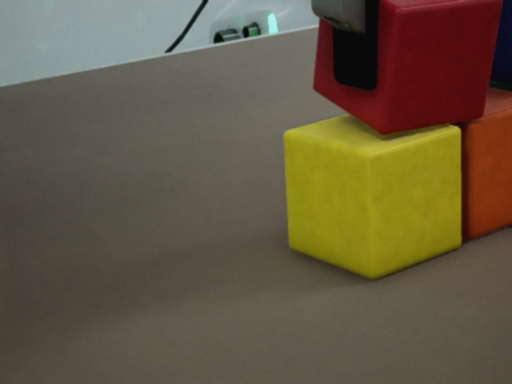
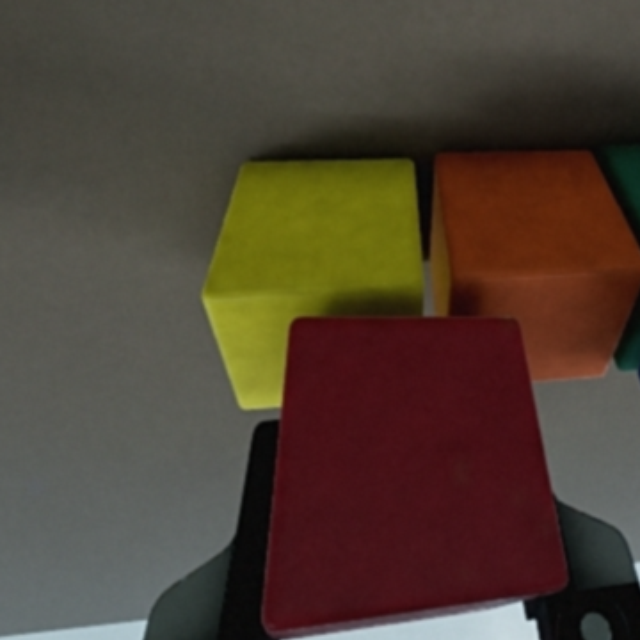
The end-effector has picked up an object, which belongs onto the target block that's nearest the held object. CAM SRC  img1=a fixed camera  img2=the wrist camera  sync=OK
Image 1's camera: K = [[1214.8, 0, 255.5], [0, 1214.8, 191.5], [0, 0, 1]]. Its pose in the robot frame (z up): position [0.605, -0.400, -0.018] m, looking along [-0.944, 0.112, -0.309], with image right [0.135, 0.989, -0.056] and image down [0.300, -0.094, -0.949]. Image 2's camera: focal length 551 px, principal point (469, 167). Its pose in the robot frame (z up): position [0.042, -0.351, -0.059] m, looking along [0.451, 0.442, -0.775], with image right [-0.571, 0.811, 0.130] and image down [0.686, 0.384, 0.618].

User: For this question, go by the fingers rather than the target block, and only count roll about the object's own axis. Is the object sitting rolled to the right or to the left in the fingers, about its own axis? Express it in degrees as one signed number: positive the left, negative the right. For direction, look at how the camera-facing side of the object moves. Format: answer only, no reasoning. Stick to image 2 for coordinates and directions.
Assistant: -10.1
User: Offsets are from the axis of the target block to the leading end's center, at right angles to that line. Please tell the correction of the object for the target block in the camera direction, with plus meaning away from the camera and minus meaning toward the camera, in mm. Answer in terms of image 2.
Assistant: +4.9 mm
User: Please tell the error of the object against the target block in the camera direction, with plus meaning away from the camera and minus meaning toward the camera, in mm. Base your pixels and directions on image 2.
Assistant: -4.9 mm
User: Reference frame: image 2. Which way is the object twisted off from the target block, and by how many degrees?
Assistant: Clockwise, 8.5°
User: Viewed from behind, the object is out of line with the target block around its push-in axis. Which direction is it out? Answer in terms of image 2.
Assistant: Clockwise
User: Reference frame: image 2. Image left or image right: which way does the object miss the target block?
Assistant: Image right
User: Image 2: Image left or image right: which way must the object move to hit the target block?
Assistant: Image left
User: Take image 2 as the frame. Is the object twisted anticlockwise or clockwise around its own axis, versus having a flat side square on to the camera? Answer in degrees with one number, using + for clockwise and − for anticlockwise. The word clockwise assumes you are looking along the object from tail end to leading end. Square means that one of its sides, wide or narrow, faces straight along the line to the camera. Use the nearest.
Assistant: 9.2
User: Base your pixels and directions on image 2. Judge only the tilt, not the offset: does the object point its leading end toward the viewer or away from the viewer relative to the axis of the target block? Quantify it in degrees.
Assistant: Toward, 11.0°
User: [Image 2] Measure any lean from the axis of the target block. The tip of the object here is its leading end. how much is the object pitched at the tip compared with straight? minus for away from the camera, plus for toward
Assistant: +11.0°
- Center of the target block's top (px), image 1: (371, 128)
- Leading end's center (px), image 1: (396, 104)
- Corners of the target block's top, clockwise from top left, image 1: (281, 130), (373, 106), (462, 126), (369, 154)
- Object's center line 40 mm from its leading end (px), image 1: (409, 7)
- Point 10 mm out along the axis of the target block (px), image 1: (370, 103)
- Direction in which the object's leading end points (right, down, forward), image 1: [-0.07, 0.89, 0.44]
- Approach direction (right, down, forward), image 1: [0.06, 0.95, 0.31]
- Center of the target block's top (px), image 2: (324, 354)
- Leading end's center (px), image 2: (394, 359)
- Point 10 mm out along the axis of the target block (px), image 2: (321, 391)
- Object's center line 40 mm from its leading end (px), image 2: (401, 556)
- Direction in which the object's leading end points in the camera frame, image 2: [-0.12, -0.76, 0.64]
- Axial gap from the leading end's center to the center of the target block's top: 5.3 mm
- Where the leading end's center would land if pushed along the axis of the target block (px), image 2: (394, 340)
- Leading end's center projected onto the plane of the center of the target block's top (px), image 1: (396, 117)
